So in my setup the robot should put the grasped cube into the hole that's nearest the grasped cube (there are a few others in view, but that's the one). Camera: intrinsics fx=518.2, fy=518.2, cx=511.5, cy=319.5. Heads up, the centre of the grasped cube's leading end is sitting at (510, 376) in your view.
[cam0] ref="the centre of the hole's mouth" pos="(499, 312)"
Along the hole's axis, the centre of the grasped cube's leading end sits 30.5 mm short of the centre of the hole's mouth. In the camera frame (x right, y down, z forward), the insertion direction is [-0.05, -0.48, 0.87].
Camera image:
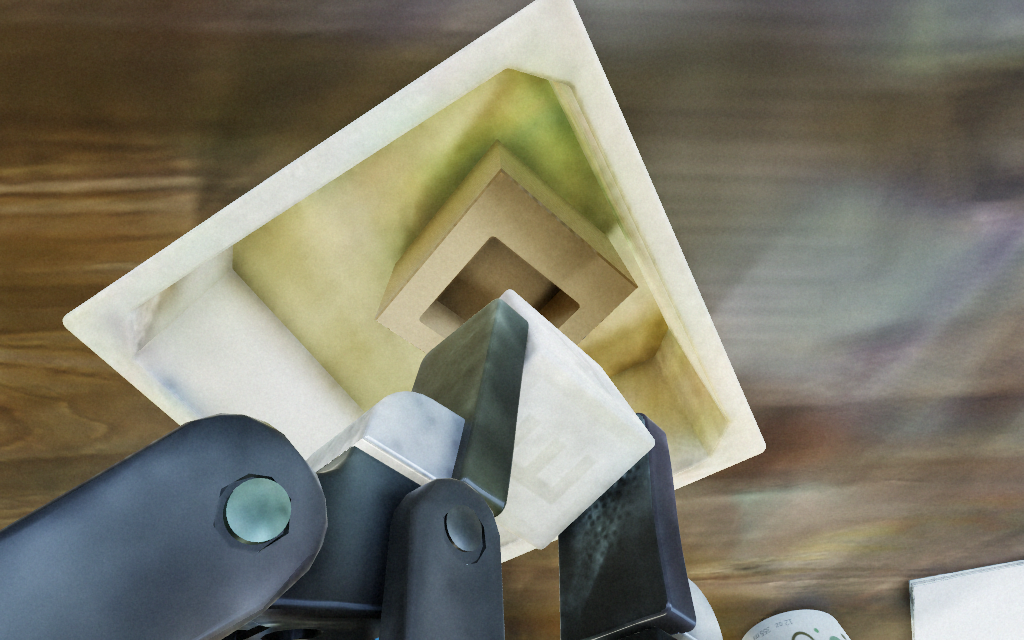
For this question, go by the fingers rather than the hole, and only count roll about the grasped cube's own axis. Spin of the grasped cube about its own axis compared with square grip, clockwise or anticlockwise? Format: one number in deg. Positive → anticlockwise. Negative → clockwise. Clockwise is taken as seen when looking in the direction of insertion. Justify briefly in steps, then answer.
Across its leading end, its midline runs from (465, 422) to (557, 328)
Square in the fingers, that would run from (465, 422) to (558, 328)
So it's rolled about 0°
Final answer: 0
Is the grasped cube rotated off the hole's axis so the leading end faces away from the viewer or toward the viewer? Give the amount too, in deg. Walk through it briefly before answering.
Leading end at (510, 376)
30 mm back along its center line: (542, 460)
If it were straight, that would be at (519, 477)
The difference has a component of 13.7 px toward the viewer
At about 4.31 px/mm, that's 13.7 / 4.31 = 3.2 mm
Its tail end leans asin(3.2 / 30) = 6° that way, so its leading end points away from the viewer
Final answer: 6 degrees away
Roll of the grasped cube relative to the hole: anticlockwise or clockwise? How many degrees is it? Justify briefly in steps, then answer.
Across its leading end, its midline runs from (465, 422) to (557, 328)
Matched to the hole, that would run from (468, 424) to (554, 325)
So it's rolled about 4° clockwise
Final answer: 4 degrees clockwise
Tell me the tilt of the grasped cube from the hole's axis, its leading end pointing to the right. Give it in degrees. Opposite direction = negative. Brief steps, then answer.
Leading end at (510, 376)
30 mm back along its center line: (542, 460)
If it were straight, that would be at (519, 477)
The difference has a component of 24.1 px to the right
At about 5.88 px/mm, that's 24.1 / 5.88 = 4.1 mm
Its tail end leans asin(4.1 / 30) = 8° that way, so its leading end points to the left
Final answer: -8
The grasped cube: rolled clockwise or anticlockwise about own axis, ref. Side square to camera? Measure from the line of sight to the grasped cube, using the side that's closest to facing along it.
anticlockwise
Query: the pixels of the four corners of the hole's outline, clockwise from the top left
(492, 234), (581, 305), (505, 380), (417, 319)
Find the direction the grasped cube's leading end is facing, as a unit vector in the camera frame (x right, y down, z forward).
[-0.18, -0.37, 0.91]
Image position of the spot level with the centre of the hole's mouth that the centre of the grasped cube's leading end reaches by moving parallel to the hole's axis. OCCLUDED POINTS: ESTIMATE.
(505, 311)
